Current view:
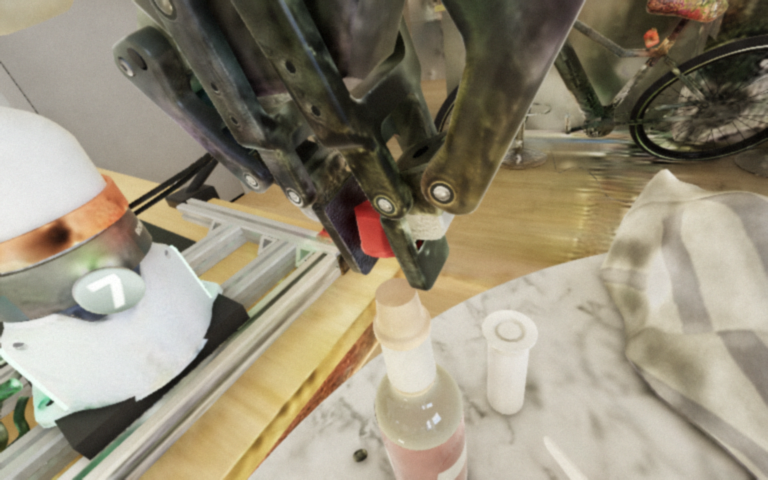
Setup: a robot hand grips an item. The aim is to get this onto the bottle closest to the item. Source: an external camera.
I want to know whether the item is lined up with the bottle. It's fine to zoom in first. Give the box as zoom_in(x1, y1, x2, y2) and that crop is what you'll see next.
zoom_in(280, 190, 440, 350)
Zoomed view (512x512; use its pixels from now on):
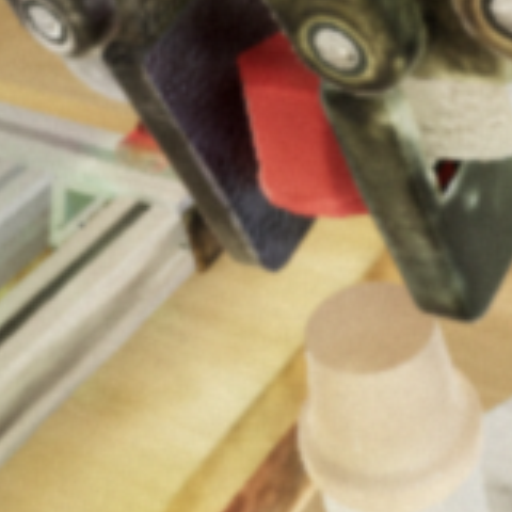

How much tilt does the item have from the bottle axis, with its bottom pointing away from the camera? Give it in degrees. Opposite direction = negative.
-9

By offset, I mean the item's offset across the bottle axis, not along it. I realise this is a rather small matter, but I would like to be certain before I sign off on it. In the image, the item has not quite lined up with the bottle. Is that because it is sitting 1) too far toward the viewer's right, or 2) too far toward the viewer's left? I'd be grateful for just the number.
1

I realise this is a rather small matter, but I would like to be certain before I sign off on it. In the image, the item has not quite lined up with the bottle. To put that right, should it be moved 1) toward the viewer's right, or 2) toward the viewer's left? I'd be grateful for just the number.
2

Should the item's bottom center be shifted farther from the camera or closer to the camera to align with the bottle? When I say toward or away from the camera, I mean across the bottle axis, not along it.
farther

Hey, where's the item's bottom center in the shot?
(359, 167)

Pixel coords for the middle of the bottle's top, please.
(369, 325)

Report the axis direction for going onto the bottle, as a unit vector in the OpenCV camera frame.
[0.17, 0.81, 0.57]

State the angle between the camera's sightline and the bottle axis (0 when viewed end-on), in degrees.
47°

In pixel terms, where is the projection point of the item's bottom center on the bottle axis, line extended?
(336, 165)

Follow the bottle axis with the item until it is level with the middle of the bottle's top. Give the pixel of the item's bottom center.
(390, 328)

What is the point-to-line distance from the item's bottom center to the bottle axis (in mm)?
3 mm
